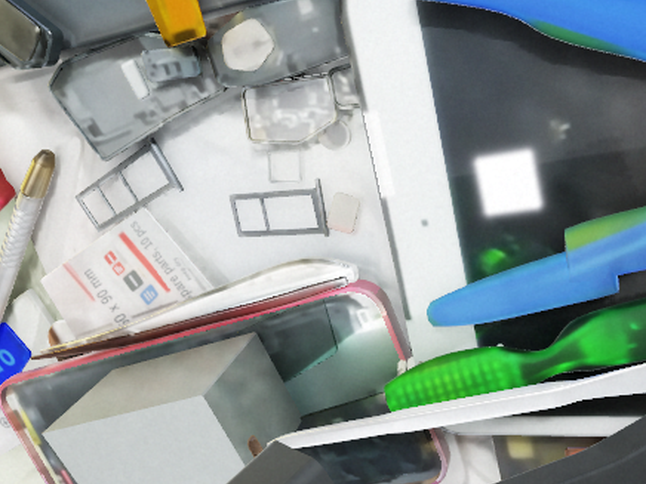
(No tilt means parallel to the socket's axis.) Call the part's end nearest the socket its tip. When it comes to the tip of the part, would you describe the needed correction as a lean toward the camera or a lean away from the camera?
Toward
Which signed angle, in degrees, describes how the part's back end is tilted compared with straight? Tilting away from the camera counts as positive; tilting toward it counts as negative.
-11°
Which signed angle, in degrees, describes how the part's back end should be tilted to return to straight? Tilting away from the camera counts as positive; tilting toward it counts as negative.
+11°
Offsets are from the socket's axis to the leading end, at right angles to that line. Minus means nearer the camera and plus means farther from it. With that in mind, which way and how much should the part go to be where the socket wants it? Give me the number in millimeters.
-2.8 mm
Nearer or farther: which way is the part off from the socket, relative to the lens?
Farther
